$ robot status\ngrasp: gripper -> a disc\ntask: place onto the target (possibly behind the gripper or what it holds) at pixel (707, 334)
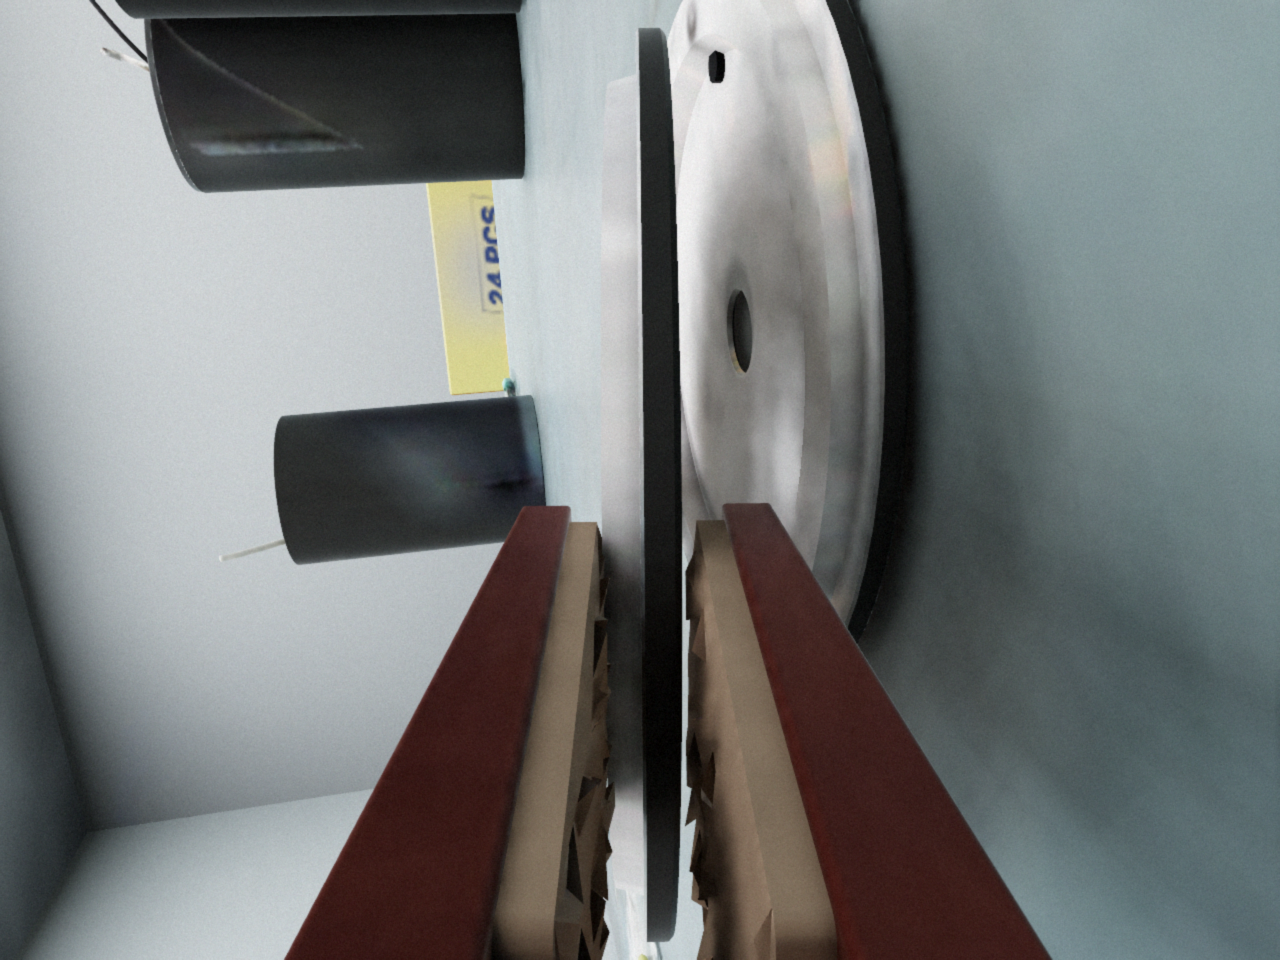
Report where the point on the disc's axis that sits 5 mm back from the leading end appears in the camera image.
(620, 484)

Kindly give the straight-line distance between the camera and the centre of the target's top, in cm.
12.3 cm

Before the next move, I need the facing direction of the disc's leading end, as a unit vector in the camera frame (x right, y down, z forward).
[1.00, -0.01, 0.00]

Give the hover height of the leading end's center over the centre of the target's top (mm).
10.9

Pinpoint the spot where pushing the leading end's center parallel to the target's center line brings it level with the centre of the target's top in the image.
(754, 474)

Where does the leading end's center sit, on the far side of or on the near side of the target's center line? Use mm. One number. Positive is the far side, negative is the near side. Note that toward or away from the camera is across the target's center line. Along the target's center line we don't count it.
-16.0

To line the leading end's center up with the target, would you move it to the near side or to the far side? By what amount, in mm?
16.0 mm to the far side

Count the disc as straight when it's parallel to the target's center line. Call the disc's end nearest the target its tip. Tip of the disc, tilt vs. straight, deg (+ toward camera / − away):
10°

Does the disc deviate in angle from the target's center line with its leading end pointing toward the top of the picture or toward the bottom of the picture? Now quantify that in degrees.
5° down

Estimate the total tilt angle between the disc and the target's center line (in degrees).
11
